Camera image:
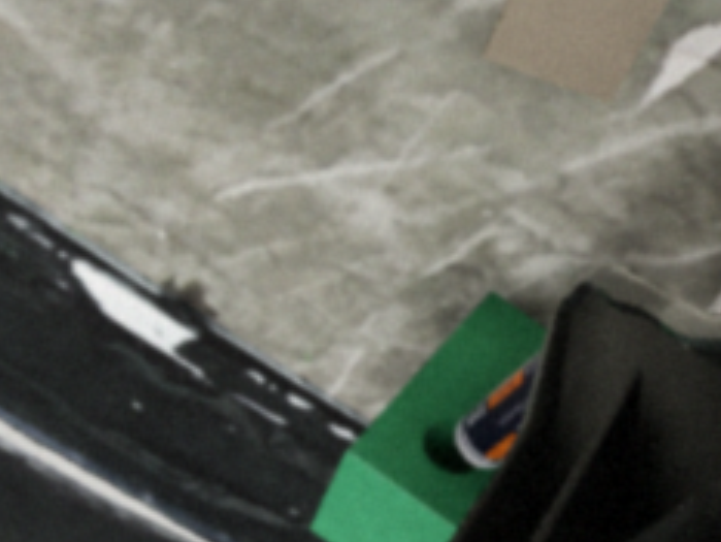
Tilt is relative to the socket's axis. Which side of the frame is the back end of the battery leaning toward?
Right

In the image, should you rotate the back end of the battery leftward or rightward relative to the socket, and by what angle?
Leftward, 12.1°

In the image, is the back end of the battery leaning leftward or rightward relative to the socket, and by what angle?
Rightward, 12.1°

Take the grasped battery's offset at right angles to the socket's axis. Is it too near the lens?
No

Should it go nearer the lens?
Yes

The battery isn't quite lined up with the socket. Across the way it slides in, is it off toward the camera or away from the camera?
away

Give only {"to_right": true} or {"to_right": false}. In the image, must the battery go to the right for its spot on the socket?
{"to_right": false}
